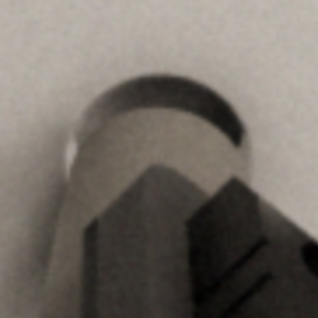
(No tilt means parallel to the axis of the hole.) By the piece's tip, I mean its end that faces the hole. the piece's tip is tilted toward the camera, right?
yes
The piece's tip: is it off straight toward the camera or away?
Toward, by 8°.
